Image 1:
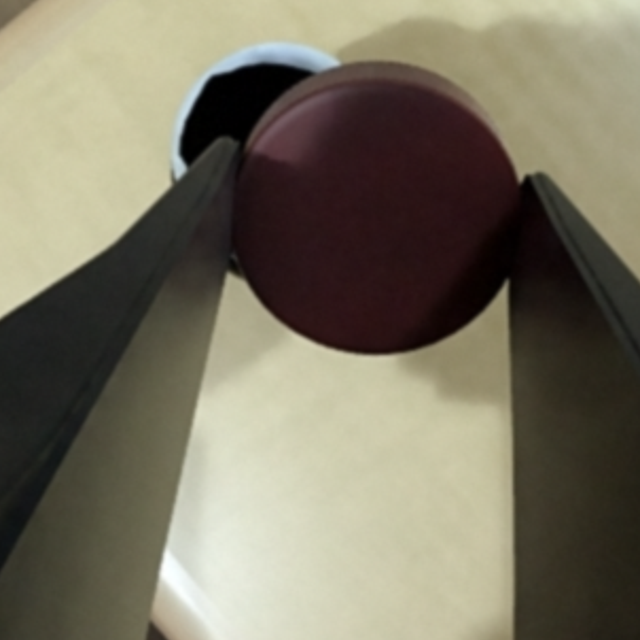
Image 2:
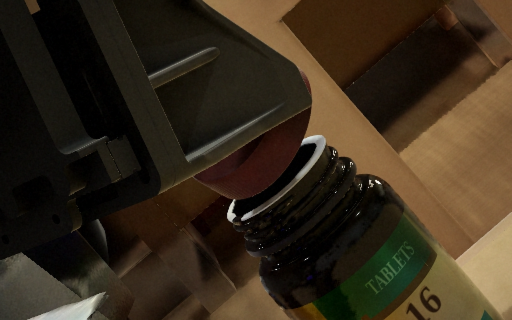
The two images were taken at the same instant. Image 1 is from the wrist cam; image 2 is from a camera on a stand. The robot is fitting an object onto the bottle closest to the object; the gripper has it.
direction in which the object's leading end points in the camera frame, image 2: [0.73, 0.39, 0.56]
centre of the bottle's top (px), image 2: (275, 177)
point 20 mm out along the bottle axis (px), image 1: (260, 118)

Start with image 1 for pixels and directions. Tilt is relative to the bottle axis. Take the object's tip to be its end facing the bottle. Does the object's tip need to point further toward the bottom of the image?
Yes

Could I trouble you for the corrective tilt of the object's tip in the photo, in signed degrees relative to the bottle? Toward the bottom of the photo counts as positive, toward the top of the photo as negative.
+27.3°
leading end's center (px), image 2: (260, 131)
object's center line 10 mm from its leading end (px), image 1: (376, 223)
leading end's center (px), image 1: (375, 198)
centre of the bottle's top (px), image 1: (275, 144)
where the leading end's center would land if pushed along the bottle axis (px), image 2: (301, 178)

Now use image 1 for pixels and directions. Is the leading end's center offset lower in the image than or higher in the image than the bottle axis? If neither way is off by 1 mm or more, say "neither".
lower
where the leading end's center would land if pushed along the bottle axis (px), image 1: (375, 213)
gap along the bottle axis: 17.8 mm

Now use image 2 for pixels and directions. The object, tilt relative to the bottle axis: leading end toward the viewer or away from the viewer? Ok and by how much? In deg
away, 21.7 degrees

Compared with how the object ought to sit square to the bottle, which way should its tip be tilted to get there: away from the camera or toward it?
Toward it
